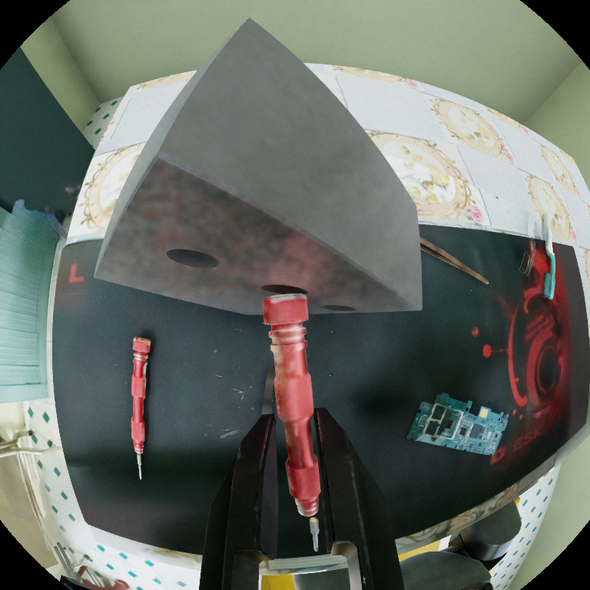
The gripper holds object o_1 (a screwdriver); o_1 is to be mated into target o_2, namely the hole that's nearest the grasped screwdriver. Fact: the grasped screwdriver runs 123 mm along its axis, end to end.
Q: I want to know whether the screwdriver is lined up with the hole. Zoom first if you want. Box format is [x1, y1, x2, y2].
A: [180, 250, 370, 440]
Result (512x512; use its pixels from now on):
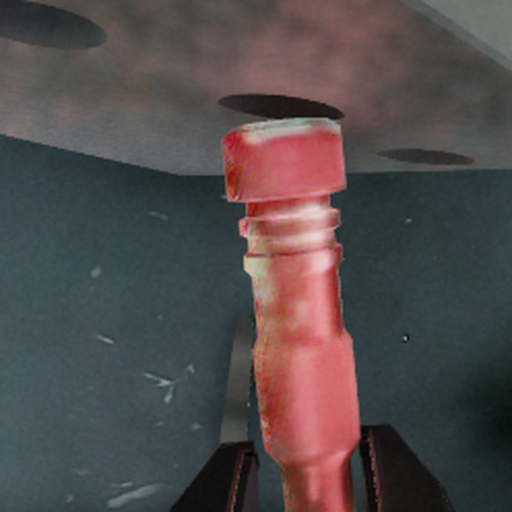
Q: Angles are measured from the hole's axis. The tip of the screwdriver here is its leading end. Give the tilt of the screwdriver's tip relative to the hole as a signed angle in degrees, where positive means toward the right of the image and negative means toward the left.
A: -12.1°
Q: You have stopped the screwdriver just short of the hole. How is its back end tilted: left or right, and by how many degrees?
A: Right, 12.1°
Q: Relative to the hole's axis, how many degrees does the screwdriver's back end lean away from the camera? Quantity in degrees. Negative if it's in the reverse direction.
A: 5.7
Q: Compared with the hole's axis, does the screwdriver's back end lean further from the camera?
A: yes
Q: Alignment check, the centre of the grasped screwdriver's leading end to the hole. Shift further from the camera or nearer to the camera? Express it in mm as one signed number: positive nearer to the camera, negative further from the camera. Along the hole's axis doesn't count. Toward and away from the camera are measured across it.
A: -0.2
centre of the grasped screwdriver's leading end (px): (280, 123)
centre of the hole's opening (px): (281, 108)
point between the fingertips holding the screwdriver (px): (315, 440)
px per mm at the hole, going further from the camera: 1.6
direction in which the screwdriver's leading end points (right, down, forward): [-0.10, -0.99, 0.09]
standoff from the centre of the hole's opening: 2.1 mm
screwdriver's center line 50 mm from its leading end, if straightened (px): (241, 497)
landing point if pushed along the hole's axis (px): (282, 108)
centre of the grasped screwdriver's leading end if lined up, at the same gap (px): (279, 123)
